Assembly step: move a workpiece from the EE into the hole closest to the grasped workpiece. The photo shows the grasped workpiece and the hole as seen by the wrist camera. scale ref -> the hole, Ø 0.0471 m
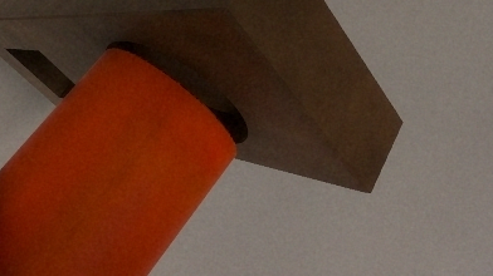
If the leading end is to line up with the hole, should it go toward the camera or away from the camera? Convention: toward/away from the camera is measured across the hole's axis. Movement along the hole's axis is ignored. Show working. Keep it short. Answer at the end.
Leading end at (169,103), hole at (173,95)
Gap along the axis ≈ 4.3 mm
Pushed straight in, it lands at (177,91)
Its miss has a component of 5.2 px toward the camera
Scale that way ≈ 1.18 px/mm
Offset = 5.2 / 1.18 = 4.4 mm
=> away
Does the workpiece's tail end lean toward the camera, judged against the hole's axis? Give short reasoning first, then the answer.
If it were straight, the workpiece would be seen about 72° from end-on
It's seen about 76° from end-on
Its tail end leans 76 - 72 = 4° away from the camera, so its leading end points toward the camera
=> no
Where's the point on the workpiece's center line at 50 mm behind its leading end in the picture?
(46,255)
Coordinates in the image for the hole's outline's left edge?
(105,50)
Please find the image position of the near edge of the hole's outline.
(191,68)
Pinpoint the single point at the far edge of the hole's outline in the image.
(160,115)
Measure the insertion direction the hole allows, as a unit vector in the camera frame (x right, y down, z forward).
[0.54, -0.76, 0.37]
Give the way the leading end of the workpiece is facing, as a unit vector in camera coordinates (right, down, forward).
[0.62, -0.73, 0.29]
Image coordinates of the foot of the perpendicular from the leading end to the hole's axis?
(165,107)
